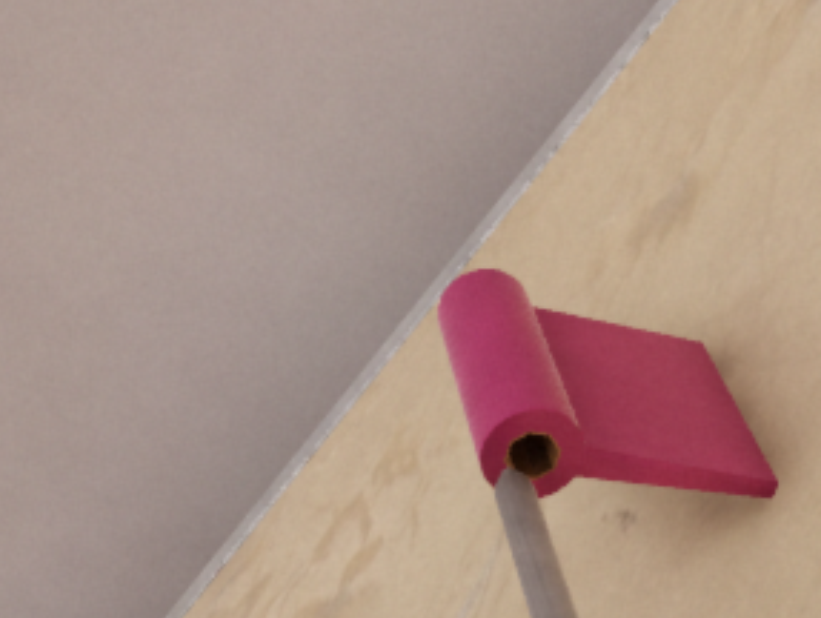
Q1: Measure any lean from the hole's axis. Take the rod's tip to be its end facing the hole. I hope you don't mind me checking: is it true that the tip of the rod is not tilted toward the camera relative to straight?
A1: Yes
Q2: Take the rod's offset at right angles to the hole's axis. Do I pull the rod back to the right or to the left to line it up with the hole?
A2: right
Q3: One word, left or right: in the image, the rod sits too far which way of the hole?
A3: left
